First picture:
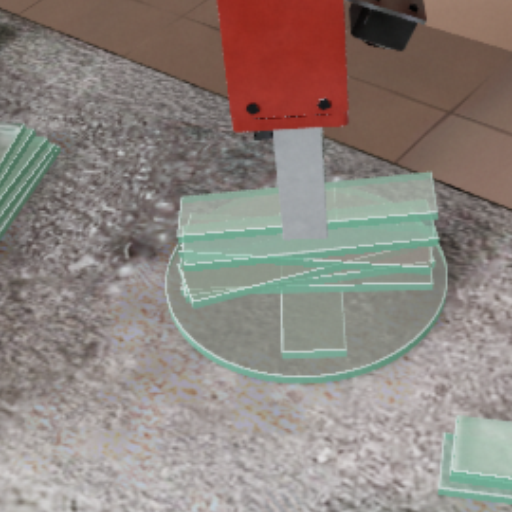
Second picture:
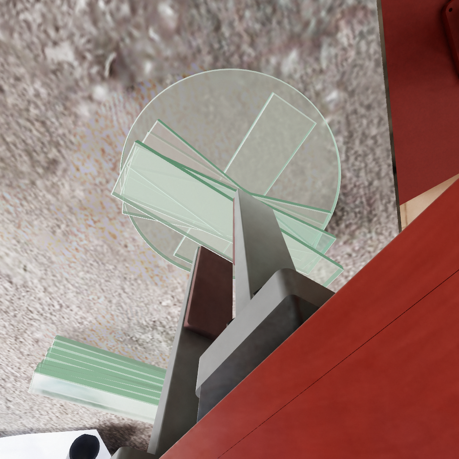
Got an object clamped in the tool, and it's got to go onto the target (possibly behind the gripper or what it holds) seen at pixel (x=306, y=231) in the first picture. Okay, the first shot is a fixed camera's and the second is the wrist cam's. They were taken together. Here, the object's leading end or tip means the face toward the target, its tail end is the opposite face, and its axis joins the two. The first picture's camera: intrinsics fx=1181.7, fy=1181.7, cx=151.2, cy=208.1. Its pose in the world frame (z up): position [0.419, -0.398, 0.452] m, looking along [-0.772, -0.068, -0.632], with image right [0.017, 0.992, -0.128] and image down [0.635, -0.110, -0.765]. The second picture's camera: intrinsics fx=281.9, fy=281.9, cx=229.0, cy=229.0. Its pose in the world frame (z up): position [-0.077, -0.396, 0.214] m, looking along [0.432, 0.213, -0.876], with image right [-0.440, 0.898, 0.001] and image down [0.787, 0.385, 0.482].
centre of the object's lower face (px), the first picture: (305, 210)
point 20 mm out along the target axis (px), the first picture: (304, 199)
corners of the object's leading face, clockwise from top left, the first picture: (182, 203), (432, 178), (438, 219), (178, 243)
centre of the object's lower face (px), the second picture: (232, 230)
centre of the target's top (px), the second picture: (232, 218)
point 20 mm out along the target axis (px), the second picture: (232, 236)
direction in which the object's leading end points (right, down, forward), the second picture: [0.06, -0.45, 0.89]
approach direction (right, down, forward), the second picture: [0.00, -0.48, 0.88]
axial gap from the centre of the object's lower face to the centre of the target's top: 13.0 mm
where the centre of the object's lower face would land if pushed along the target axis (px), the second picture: (232, 218)
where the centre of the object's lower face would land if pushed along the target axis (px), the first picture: (306, 231)
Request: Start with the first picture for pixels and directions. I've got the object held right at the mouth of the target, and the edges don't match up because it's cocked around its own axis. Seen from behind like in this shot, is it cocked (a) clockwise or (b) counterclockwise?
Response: a
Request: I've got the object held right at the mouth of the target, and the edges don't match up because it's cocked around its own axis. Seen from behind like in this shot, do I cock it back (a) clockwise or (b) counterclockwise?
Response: b
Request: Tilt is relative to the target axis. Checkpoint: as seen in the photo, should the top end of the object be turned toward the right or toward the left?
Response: right
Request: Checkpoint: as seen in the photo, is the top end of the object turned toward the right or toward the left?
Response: left
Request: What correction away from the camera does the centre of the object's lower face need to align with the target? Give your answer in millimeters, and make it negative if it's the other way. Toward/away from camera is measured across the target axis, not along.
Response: 0.1
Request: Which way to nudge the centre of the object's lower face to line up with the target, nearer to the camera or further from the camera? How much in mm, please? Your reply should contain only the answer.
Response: further, 0.1 mm
